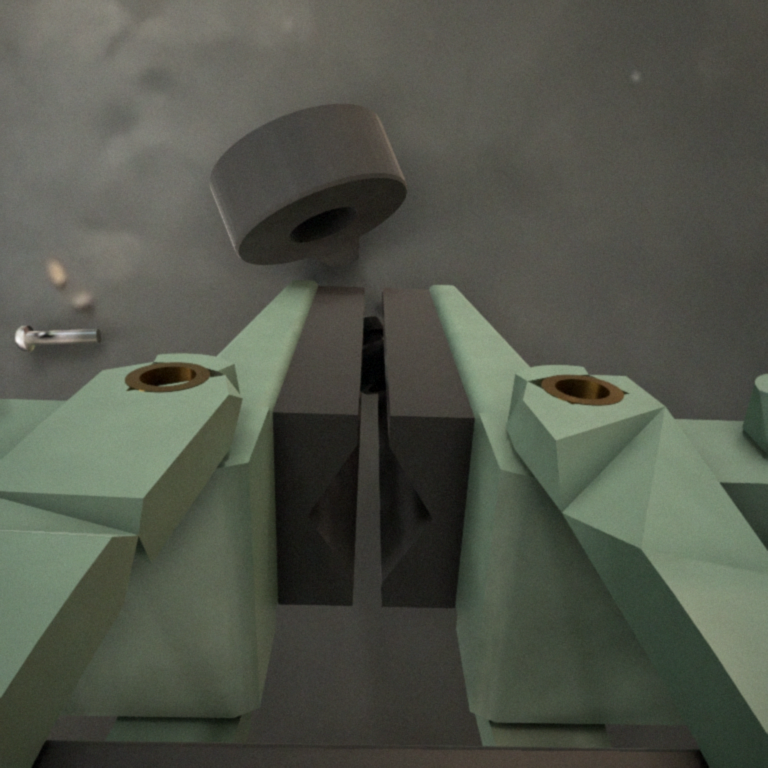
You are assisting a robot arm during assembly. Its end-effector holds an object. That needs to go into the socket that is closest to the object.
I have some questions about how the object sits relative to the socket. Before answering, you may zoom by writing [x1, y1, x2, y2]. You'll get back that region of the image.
[200, 170, 460, 430]
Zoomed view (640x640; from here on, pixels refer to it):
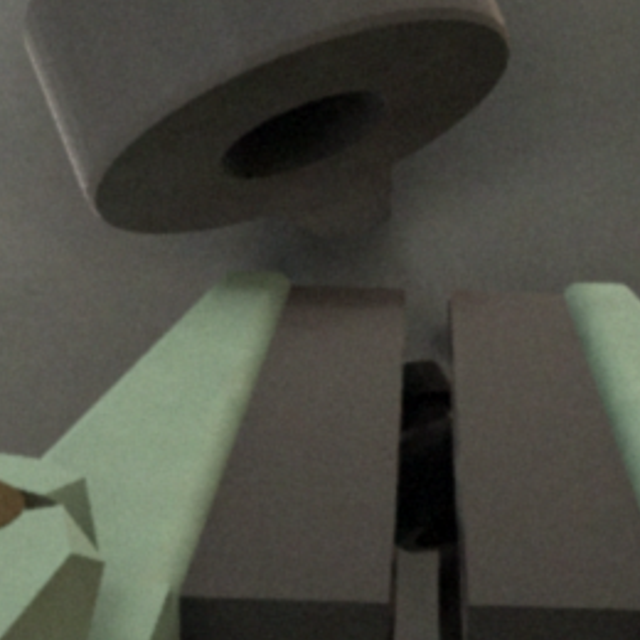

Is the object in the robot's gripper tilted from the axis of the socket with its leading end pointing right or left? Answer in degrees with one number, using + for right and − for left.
3.0

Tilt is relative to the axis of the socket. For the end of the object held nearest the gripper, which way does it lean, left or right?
left

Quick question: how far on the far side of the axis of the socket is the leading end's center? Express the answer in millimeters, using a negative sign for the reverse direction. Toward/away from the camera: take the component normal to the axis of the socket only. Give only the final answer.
1.6

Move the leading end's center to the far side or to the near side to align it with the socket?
near side

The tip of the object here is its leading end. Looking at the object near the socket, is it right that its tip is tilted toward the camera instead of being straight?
No

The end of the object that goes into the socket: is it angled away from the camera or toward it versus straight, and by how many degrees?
Away from the camera, 13.2°
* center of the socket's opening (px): (305, 136)
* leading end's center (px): (402, 372)
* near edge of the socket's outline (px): (293, 107)
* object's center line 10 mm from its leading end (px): (449, 509)
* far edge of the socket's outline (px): (316, 162)
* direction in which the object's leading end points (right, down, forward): [-0.31, -0.91, 0.28]
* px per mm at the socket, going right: 15.1

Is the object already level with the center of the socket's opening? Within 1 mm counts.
no
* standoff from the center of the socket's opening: 16.7 mm
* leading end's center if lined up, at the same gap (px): (399, 369)
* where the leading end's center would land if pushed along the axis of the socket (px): (310, 143)
